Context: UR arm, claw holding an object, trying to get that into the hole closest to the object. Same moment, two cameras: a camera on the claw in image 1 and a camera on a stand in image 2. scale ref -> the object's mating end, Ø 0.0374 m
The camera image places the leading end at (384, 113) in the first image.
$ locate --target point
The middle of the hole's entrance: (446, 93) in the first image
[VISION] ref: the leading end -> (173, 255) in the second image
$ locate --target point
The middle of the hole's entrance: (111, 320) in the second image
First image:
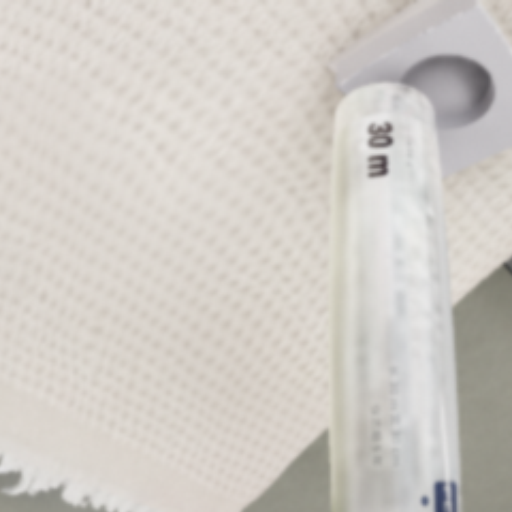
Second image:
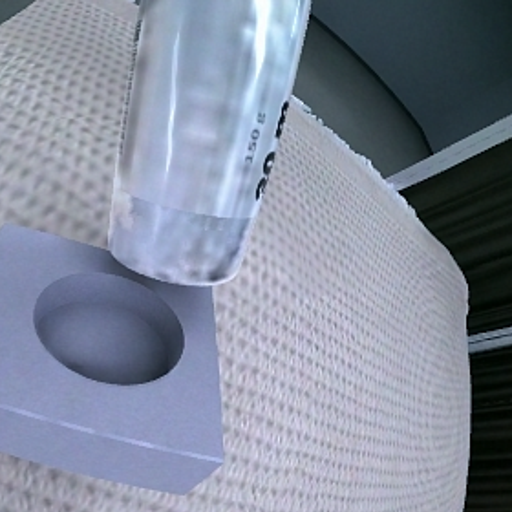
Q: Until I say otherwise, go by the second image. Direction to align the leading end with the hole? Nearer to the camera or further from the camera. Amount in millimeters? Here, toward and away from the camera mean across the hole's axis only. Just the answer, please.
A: 23 mm nearer
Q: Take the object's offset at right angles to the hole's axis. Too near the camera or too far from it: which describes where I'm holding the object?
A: Too far from it.
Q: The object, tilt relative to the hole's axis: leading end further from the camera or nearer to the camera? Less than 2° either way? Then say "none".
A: Nearer
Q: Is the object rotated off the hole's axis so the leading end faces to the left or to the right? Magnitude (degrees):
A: 10° right
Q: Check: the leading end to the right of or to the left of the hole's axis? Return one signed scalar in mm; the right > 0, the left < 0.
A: +9
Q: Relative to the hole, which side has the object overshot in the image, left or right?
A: Right
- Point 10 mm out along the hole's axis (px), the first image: (449, 106)
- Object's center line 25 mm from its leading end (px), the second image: (192, 168)
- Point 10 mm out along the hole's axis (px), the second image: (122, 289)
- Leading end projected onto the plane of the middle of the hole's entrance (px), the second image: (161, 284)
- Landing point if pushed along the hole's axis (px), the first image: (383, 100)
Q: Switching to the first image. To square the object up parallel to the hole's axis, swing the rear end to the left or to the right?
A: Right
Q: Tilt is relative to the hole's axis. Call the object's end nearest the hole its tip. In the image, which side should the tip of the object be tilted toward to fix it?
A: Left
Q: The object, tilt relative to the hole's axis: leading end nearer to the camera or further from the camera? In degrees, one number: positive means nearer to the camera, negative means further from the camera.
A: +12
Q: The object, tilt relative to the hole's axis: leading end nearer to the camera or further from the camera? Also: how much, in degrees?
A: 12° nearer
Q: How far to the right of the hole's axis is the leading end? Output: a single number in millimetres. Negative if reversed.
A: -24
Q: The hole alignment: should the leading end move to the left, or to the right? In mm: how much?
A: 24 mm right
